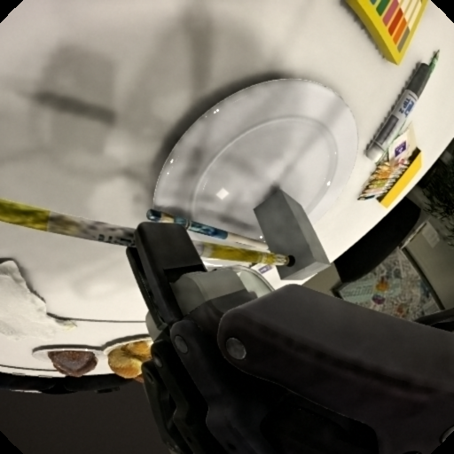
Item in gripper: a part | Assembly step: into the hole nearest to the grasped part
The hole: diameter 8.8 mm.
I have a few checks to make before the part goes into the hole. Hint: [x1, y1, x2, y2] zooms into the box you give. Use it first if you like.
[240, 200, 340, 300]
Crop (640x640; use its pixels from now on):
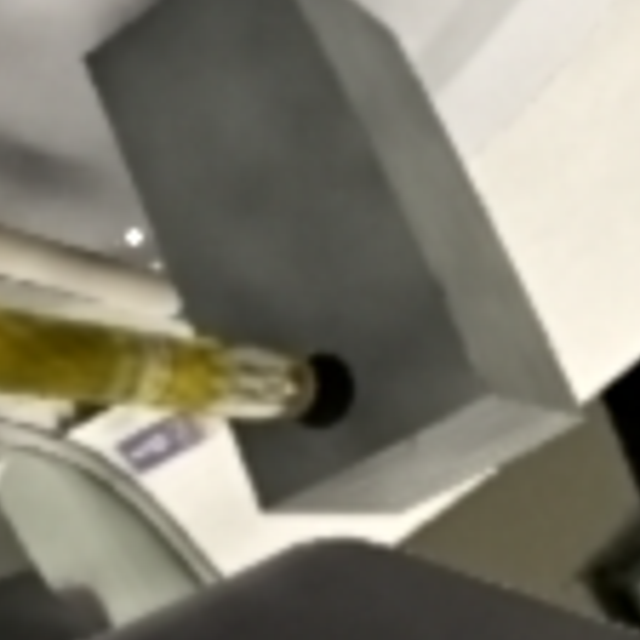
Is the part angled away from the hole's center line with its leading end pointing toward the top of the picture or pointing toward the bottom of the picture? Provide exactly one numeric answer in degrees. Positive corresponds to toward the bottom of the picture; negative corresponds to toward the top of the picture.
-2.2
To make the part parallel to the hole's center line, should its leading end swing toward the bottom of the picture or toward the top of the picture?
down
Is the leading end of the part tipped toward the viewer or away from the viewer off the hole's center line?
toward
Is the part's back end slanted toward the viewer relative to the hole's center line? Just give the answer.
no
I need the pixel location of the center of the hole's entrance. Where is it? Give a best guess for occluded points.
(319, 390)
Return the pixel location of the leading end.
(292, 386)
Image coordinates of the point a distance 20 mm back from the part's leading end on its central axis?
(183, 373)
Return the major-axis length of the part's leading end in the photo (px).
63
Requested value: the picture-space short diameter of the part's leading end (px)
52
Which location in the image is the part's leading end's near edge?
(319, 392)
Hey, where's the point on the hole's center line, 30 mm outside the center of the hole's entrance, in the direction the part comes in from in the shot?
(188, 364)
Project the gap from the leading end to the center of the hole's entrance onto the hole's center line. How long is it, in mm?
8 mm
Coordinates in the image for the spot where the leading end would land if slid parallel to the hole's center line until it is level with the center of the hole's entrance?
(321, 392)
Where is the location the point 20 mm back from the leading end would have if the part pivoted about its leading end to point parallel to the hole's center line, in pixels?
(202, 369)
